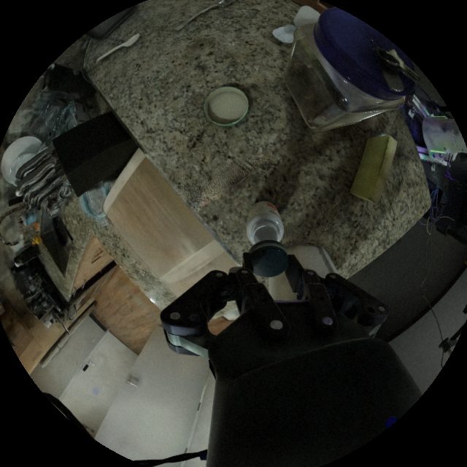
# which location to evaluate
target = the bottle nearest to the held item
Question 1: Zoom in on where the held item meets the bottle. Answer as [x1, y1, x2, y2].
[210, 210, 310, 310]
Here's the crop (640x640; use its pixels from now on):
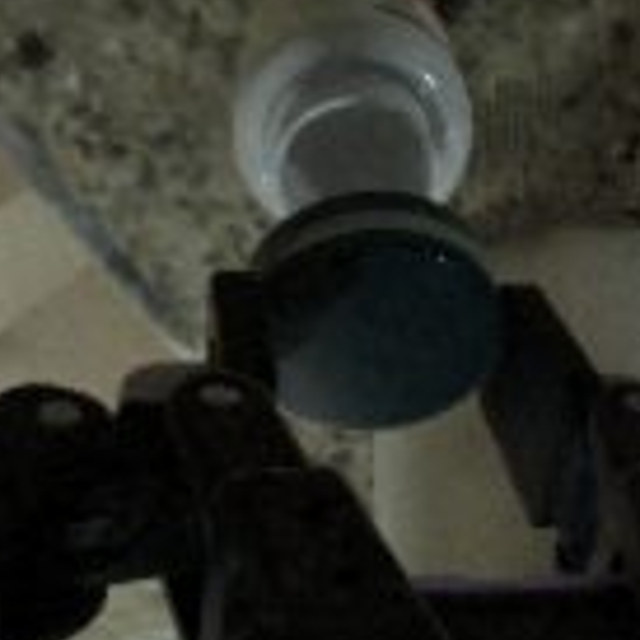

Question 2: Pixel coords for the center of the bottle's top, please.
(356, 177)

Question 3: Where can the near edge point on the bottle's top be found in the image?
(349, 97)

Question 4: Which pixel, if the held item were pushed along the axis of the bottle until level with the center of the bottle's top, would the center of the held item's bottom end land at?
(359, 192)

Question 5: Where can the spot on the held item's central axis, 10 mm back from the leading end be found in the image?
(372, 334)

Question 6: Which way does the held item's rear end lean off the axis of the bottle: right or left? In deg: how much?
Right, 1.4°

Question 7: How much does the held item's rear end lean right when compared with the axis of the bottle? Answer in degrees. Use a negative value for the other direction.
1.4

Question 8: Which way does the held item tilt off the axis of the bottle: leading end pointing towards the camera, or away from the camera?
Towards

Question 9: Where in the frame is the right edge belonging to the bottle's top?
(440, 169)

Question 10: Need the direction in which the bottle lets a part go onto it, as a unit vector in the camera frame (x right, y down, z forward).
[0.14, -0.37, 0.92]

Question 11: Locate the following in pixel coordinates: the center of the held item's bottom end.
(367, 290)

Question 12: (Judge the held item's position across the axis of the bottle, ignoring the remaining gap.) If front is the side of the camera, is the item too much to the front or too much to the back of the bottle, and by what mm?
Too much to the back, 3.2 mm.

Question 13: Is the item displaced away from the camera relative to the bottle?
Yes

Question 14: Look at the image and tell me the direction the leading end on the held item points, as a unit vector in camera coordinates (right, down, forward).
[0.08, -0.57, 0.82]
